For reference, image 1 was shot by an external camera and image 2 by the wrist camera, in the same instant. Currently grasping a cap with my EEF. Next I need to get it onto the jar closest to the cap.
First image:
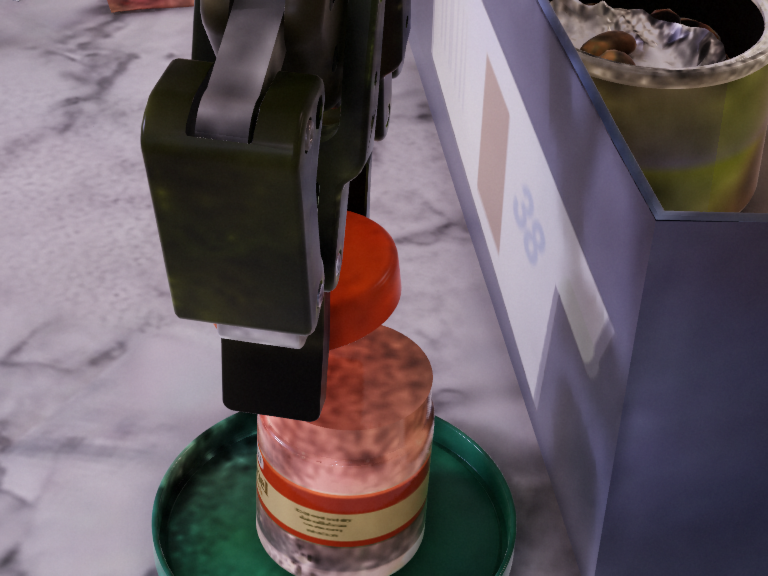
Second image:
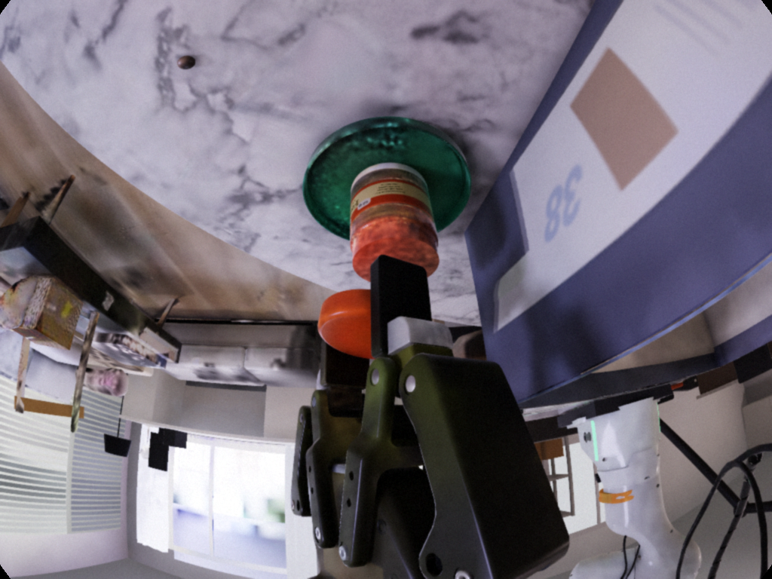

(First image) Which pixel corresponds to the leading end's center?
(305, 297)
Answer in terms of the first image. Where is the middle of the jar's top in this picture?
(348, 372)
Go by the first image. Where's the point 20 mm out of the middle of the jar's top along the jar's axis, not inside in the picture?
(350, 305)
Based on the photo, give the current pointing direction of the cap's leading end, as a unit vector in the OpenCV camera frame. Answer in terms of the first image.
[0.11, 0.81, 0.58]
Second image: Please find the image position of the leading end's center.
(372, 318)
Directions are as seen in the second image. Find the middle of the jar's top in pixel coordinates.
(396, 264)
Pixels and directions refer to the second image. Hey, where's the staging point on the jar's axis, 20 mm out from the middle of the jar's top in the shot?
(398, 303)
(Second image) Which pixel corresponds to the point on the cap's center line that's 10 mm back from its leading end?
(369, 339)
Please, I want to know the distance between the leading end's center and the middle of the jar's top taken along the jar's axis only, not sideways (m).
0.0258
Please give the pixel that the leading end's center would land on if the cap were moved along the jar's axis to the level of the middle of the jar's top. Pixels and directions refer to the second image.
(371, 266)
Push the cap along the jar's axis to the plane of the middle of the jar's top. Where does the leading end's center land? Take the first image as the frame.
(304, 384)
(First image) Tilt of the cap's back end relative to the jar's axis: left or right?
left
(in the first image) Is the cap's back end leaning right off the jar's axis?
no
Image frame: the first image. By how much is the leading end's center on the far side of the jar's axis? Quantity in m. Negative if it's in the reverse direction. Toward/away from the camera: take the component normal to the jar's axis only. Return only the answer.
-0.0048
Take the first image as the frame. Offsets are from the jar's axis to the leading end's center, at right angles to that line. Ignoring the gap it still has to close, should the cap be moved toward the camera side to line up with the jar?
No
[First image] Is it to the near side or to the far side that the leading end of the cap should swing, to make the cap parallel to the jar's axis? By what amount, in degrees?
2° to the far side
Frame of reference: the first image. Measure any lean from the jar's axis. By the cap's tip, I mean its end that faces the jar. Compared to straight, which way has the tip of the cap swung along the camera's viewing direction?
Toward the camera
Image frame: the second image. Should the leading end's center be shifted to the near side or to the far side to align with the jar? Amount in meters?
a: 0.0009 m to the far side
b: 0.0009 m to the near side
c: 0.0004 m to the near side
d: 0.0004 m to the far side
b
